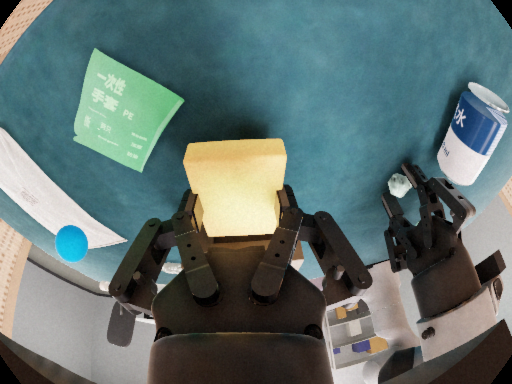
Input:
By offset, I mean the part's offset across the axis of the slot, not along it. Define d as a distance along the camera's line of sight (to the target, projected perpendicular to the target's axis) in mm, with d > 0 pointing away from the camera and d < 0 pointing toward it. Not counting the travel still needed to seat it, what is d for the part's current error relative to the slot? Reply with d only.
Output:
-2.4
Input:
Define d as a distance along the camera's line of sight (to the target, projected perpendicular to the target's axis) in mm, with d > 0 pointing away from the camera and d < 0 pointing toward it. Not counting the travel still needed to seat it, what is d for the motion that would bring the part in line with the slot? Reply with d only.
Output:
2.4
